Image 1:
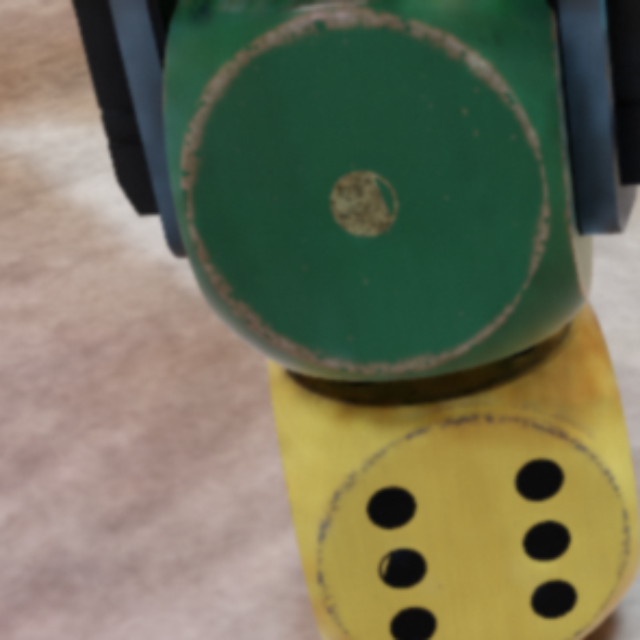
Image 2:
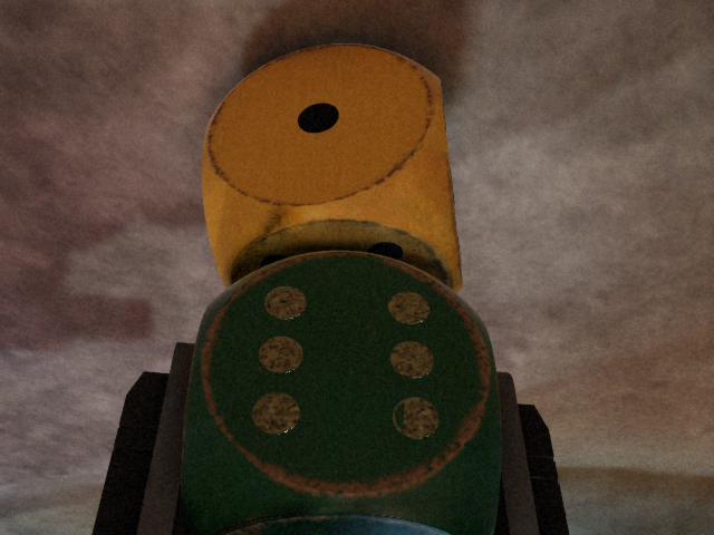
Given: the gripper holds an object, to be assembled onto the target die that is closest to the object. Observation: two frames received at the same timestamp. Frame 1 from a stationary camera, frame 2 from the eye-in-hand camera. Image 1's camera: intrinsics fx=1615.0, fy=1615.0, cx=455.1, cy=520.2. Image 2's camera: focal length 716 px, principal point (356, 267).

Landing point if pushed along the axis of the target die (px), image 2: (341, 304)
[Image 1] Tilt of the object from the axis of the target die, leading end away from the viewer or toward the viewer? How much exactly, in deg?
5.4° toward
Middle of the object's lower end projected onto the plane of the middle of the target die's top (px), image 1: (425, 345)
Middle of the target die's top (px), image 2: (342, 289)
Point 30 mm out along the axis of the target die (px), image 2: (341, 426)
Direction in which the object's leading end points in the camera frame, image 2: [0.00, -0.75, 0.66]
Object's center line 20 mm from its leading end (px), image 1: (399, 179)
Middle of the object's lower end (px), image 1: (420, 315)
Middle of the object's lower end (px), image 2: (341, 323)
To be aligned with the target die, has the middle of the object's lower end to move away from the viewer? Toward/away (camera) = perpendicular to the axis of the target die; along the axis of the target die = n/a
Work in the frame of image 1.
Yes
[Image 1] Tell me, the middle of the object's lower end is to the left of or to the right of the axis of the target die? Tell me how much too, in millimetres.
1 mm left
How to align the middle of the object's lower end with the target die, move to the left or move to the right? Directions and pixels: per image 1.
Right
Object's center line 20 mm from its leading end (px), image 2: (339, 408)
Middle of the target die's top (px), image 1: (429, 326)
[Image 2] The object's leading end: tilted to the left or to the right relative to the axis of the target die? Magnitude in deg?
0.4° right
